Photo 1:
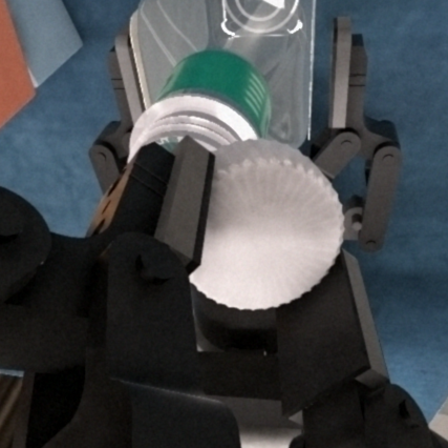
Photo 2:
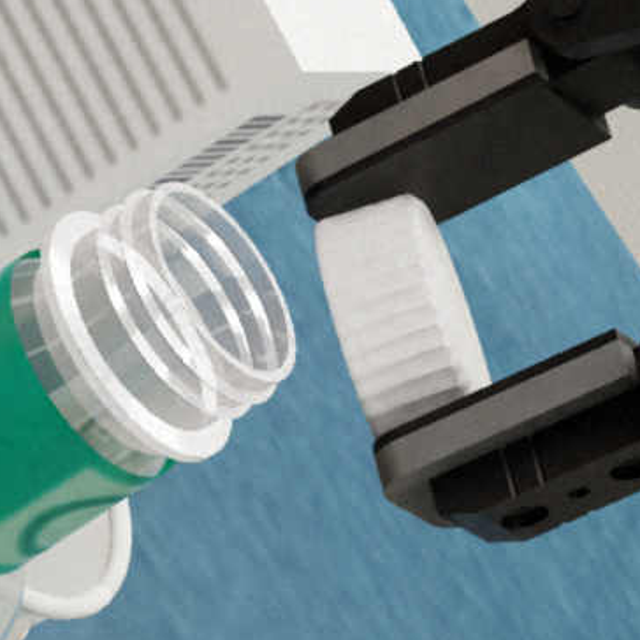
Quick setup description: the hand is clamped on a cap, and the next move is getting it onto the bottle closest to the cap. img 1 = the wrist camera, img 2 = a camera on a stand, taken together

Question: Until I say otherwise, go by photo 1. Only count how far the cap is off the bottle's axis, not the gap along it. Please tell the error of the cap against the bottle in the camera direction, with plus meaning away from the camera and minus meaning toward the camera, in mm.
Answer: -5.6 mm
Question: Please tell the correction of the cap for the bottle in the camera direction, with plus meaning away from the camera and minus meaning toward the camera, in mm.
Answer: +5.6 mm
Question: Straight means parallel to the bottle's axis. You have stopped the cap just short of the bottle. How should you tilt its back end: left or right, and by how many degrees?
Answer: Left, 12°
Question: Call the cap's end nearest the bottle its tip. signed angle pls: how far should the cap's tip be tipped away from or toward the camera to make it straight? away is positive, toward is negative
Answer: -17°
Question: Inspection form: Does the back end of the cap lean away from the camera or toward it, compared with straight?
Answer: The back end leans 17° toward the camera.
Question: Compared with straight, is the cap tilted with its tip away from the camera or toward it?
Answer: It's tilted with its tip away from the camera.
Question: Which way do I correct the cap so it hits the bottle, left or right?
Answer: left
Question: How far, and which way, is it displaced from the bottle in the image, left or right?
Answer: 17.3 mm right
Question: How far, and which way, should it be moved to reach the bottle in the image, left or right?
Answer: 17.3 mm left
